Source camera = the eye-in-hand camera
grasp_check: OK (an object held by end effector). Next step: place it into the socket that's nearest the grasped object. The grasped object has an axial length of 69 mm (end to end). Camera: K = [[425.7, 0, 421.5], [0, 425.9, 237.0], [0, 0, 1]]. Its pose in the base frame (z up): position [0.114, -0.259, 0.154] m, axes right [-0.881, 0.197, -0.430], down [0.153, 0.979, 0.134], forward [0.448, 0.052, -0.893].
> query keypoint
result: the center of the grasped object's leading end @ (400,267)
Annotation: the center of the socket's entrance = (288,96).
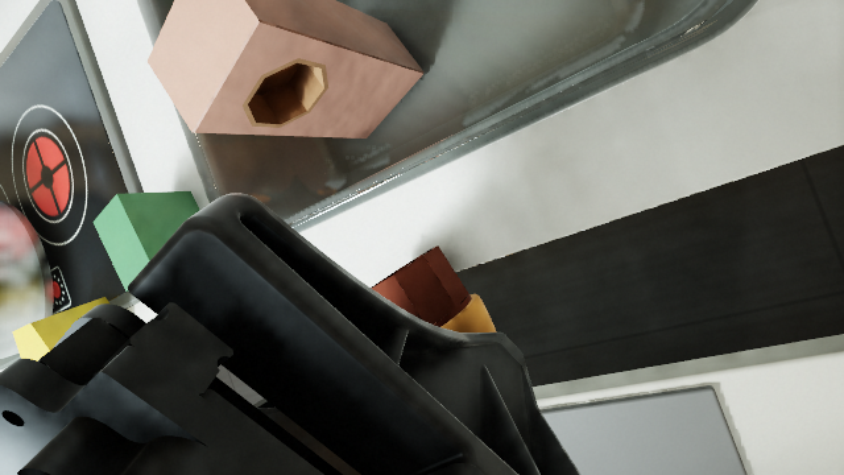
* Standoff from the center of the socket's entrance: 0.082 m
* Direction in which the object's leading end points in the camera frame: [-0.56, -0.83, 0.02]
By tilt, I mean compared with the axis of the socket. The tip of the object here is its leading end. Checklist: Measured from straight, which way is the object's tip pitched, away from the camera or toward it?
The tip is pitched 8° toward the camera.
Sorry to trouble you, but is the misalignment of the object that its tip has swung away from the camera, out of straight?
No
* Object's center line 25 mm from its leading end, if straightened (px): (440,324)
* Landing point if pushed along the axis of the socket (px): (284,98)
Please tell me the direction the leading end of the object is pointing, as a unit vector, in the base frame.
[0.37, -0.92, 0.11]
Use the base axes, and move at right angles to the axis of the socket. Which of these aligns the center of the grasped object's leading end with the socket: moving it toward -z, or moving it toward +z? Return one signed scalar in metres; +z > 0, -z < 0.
-0.001
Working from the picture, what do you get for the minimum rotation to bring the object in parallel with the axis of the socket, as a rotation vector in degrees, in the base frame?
[6, 3, 5]
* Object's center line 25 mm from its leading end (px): (438,324)
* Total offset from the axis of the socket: 0.002 m
